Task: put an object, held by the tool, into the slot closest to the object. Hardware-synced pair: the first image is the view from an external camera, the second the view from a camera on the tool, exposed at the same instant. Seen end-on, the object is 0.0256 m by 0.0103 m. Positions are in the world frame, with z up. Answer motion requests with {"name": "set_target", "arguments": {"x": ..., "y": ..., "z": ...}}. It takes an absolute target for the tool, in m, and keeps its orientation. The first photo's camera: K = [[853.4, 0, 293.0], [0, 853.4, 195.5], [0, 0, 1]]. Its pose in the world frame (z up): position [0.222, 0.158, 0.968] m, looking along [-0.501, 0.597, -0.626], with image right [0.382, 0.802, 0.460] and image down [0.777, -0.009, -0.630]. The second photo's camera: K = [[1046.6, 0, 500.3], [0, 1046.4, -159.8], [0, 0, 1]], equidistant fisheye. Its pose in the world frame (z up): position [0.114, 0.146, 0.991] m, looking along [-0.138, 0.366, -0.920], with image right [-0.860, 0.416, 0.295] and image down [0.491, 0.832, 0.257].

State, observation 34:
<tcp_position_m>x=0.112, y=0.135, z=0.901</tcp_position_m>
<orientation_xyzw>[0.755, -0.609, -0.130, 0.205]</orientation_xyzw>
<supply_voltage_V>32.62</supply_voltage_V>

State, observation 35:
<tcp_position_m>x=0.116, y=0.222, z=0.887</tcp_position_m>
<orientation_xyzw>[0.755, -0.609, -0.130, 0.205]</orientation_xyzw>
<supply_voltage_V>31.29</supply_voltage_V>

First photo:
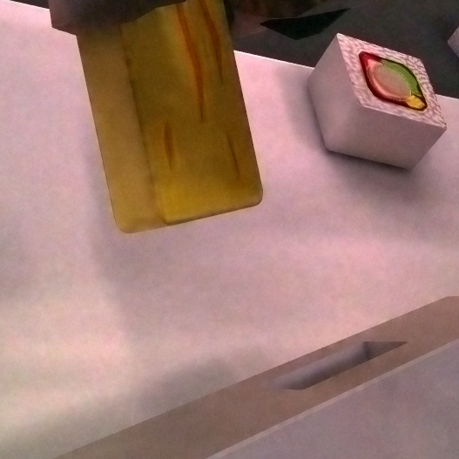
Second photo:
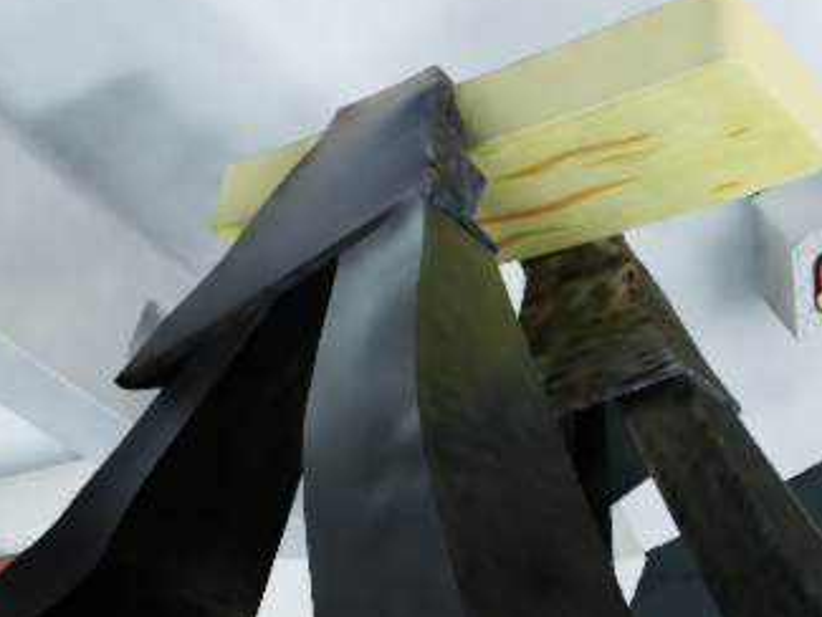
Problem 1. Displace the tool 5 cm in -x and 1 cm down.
{"name": "set_target", "arguments": {"x": 0.066, "y": 0.222, "z": 0.877}}

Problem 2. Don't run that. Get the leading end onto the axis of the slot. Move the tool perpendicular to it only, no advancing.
{"name": "set_target", "arguments": {"x": 0.119, "y": 0.237, "z": 0.897}}
